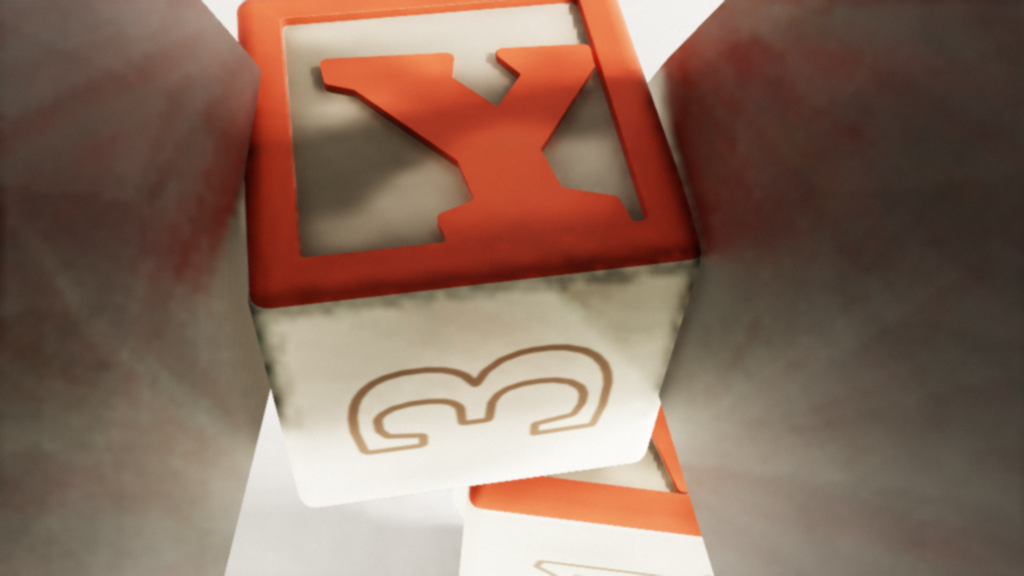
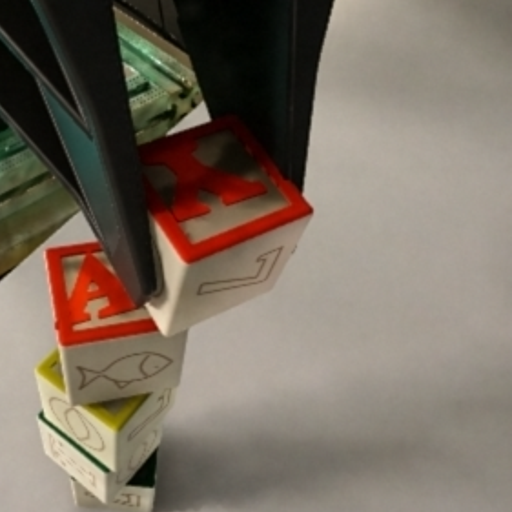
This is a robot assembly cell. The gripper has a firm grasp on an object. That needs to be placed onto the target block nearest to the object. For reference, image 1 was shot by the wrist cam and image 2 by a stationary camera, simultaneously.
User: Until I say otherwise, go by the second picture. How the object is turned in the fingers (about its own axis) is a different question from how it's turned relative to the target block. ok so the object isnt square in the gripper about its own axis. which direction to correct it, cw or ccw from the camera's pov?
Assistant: cw
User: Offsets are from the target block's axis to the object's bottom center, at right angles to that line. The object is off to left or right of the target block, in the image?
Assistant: Right
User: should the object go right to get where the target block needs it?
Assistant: no
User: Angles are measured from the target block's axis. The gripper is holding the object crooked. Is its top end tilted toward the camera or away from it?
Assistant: toward
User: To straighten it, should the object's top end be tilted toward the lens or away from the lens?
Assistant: Away from the lens, 6 degrees.
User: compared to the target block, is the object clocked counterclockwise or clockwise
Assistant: counterclockwise
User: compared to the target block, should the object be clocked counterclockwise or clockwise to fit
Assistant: clockwise
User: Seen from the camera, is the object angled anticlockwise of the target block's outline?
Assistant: Yes
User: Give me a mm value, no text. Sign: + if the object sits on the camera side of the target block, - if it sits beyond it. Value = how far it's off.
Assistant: -5.6
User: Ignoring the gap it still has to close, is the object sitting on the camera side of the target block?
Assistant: No
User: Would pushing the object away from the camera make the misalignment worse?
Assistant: Yes
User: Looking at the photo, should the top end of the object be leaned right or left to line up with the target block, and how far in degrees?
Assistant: Left, 4°
